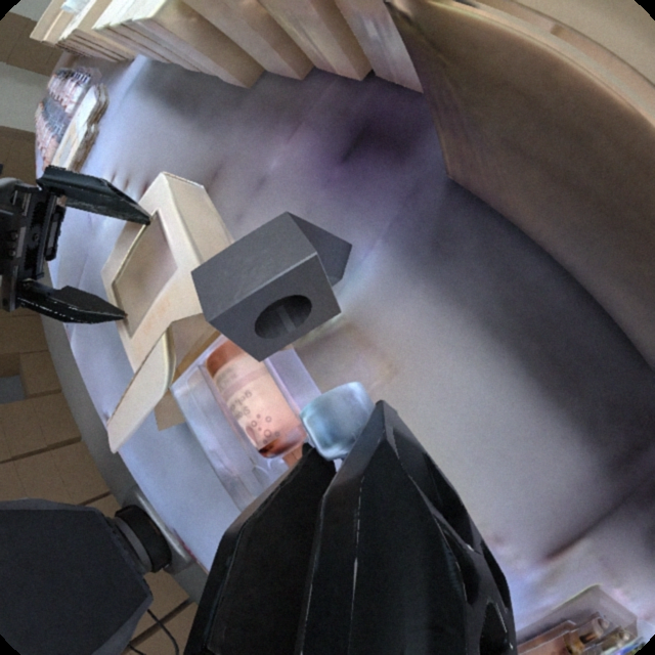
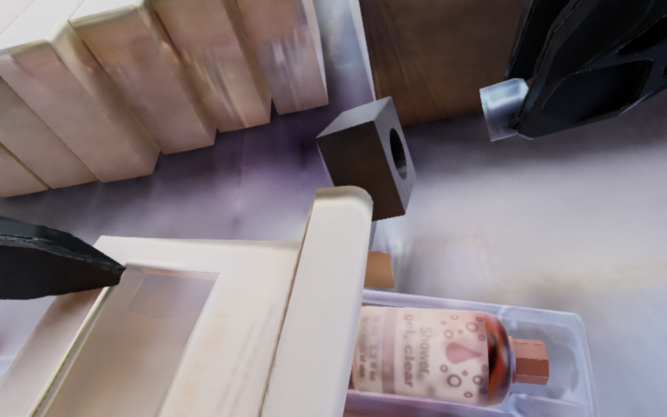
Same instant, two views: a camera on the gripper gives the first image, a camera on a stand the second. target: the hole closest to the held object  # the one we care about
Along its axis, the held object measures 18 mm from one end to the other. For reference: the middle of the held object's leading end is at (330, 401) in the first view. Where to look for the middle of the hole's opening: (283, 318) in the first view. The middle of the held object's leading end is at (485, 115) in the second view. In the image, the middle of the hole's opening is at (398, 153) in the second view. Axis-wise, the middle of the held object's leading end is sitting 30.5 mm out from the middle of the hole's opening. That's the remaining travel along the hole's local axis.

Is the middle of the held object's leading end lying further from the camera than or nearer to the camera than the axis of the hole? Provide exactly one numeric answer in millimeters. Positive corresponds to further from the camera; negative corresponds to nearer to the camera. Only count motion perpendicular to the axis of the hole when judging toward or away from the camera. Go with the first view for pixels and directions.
-5
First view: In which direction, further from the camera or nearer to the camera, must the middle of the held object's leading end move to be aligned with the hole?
Further
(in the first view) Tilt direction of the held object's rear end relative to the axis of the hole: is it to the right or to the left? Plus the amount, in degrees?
1° left
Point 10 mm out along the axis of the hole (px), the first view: (297, 344)
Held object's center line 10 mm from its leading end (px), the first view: (350, 436)
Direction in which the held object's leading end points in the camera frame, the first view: [-0.46, -0.75, 0.48]
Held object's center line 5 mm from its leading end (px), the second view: (501, 110)
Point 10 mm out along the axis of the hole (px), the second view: (426, 146)
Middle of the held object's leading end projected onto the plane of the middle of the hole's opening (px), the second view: (395, 141)
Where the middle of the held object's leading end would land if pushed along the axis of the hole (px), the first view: (279, 309)
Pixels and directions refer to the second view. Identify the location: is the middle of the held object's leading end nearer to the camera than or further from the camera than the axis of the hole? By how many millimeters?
1 mm nearer
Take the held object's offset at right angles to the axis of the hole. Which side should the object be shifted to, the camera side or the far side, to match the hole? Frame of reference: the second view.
The far side, 1 mm.
